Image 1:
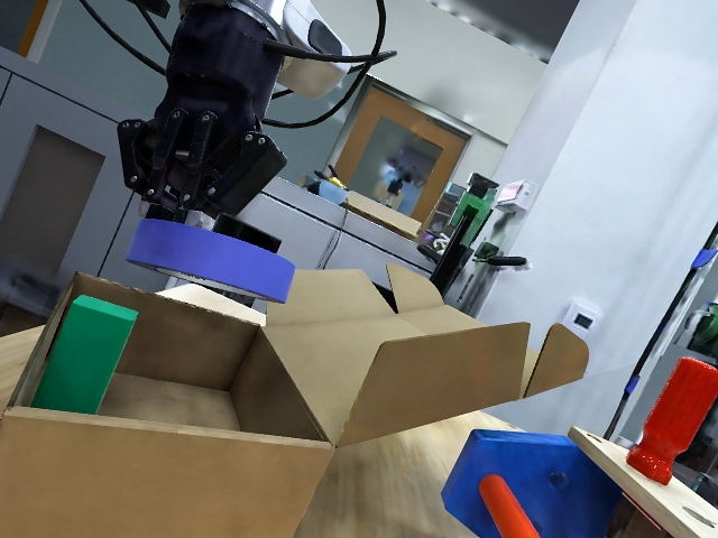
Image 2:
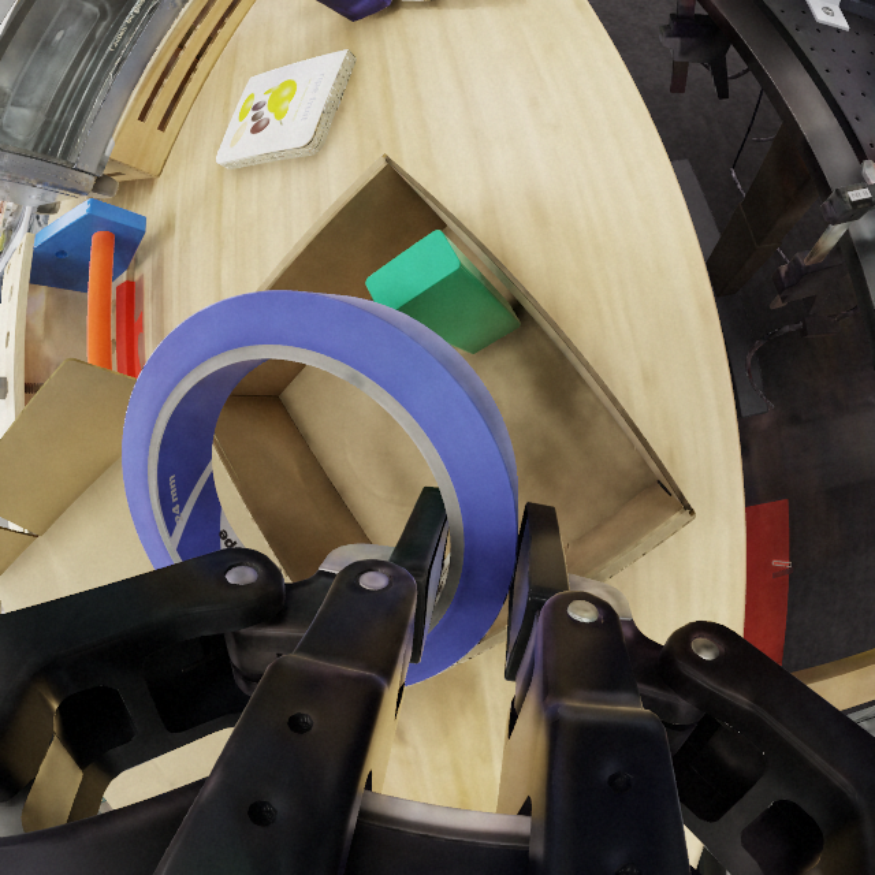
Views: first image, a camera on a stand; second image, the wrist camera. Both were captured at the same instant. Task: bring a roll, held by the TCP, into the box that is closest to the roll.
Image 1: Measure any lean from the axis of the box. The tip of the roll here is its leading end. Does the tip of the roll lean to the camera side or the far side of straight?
It leans to the camera side, by 17°.
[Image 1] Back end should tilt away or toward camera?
toward
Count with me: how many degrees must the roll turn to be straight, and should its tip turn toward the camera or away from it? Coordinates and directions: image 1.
17 degrees, away from the camera.
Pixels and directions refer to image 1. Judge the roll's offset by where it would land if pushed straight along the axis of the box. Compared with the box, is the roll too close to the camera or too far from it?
Too far
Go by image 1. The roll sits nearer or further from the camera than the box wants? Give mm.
Further, 15.1 mm.
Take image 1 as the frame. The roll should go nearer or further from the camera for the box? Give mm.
Nearer, 15.1 mm.
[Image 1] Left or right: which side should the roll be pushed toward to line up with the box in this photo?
right
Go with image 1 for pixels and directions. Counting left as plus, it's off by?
2.7 mm
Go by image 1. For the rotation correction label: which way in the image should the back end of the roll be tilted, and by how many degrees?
Right, 5°
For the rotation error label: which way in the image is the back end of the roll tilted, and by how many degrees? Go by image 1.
Left, 5°
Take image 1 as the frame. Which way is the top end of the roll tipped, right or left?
It's tipped left.
